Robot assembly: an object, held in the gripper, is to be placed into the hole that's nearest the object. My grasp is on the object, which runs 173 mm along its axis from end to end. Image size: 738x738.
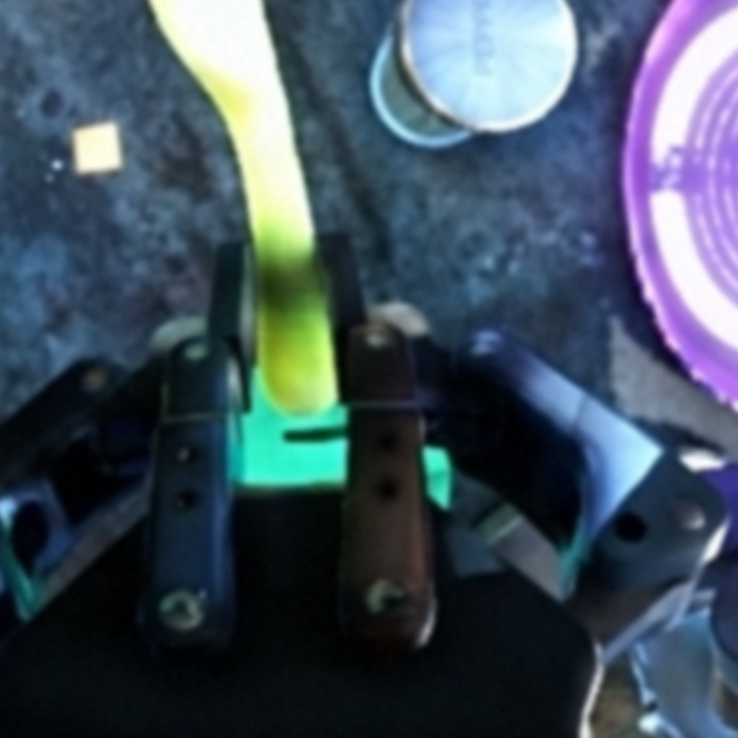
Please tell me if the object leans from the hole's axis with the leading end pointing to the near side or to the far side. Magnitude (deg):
1° to the far side
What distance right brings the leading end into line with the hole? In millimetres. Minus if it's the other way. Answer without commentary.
+3.5
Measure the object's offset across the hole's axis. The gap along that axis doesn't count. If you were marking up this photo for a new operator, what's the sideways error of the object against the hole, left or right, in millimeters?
Left, 3.5 mm
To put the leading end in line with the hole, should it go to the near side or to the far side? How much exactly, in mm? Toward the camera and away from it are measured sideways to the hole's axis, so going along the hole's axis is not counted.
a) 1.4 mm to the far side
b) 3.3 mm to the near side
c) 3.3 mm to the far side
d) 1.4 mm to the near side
c
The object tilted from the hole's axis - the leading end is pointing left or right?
Right
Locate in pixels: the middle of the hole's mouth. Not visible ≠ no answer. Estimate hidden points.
[321, 434]
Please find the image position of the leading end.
[307, 413]
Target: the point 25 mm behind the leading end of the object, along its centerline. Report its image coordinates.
[295, 349]
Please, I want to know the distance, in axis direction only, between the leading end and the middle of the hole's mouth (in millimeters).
13.8
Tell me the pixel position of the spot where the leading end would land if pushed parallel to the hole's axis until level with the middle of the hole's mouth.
[310, 444]
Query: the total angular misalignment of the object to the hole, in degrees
3
